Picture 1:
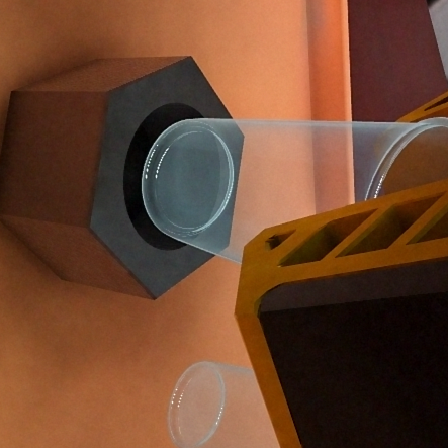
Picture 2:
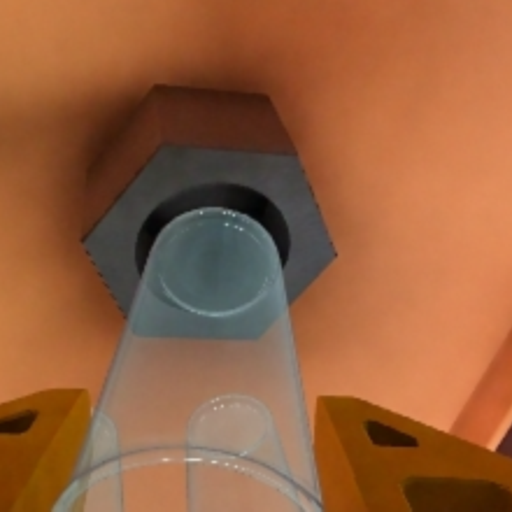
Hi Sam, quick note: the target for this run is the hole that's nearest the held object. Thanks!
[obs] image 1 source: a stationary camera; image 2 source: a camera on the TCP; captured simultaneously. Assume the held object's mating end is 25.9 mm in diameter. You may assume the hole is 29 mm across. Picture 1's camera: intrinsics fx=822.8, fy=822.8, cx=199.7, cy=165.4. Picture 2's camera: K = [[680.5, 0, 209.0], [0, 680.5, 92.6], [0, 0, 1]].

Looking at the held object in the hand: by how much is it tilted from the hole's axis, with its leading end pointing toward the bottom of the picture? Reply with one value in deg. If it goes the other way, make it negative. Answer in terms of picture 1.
-4
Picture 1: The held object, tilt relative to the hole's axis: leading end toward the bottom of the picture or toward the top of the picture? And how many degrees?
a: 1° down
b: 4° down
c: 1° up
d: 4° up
d
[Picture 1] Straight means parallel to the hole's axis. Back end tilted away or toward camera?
toward
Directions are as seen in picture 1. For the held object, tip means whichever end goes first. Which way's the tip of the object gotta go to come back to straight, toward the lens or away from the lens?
Toward
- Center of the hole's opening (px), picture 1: (175, 176)
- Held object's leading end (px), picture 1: (189, 179)
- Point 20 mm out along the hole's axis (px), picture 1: (258, 184)
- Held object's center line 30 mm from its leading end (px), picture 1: (305, 202)
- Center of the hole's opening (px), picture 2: (213, 250)
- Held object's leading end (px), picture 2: (214, 264)
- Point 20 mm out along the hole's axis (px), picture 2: (228, 325)
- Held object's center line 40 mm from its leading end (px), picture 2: (199, 450)
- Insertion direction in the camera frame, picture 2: [-0.12, -0.38, 0.92]
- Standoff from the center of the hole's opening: 3.8 mm
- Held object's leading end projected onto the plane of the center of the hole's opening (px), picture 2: (212, 251)
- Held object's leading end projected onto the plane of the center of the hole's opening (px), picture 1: (174, 177)
